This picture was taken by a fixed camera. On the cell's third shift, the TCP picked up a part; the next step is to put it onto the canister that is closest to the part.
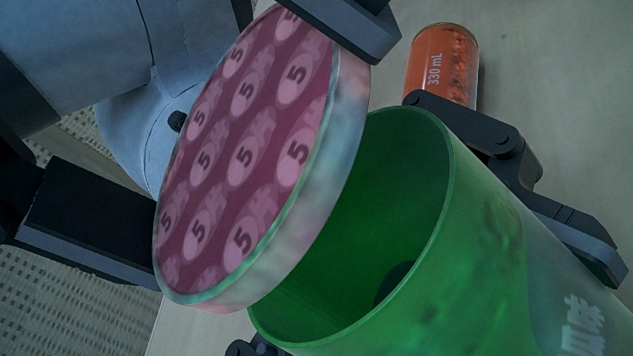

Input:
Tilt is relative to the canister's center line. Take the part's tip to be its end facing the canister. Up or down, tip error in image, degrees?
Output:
Up 12°
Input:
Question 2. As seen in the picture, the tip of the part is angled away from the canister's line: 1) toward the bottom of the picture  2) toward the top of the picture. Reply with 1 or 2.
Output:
2
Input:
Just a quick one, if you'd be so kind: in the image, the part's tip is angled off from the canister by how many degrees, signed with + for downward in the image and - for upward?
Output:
-12°
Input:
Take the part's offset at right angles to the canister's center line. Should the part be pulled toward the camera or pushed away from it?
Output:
pulled
